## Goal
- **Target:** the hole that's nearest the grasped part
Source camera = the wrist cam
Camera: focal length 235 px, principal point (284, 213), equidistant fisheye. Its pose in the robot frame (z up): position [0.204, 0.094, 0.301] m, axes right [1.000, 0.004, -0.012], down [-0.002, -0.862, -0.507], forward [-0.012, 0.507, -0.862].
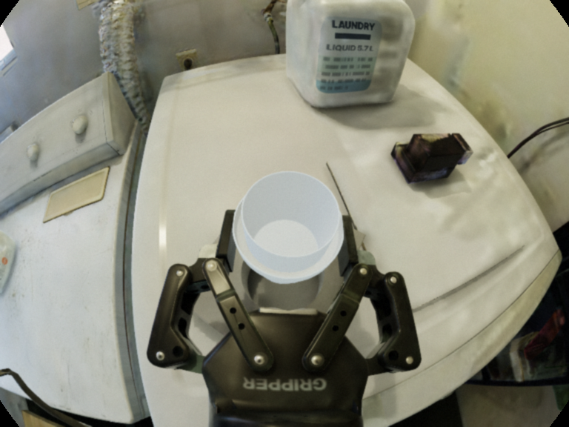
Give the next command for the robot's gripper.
Swing the grasped part's top 3.8° left, pivoting on its leading end. Move the grasped part 2.7 mm left and 17.9 mm to the near side. Then guide it straight in.
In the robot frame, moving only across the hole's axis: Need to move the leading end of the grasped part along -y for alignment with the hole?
Yes
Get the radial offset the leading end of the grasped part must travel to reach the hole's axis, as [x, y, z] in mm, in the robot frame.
[-1.9, -18.0, 0.0]
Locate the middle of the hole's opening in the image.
(282, 272)
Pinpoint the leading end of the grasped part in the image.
(284, 249)
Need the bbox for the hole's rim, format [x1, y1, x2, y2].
[241, 234, 324, 313]
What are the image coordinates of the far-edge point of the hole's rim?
(280, 234)
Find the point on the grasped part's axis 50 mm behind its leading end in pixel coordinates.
(289, 221)
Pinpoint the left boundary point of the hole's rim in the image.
(241, 273)
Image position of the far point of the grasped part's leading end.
(283, 218)
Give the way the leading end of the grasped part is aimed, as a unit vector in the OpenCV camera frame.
[-0.06, 0.50, 0.87]
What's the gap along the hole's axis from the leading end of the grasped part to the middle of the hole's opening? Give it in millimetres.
Unclear from this far: probably 0 to 9 mm. A closer look would settle it.
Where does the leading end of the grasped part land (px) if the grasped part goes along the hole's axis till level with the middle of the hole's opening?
(284, 251)
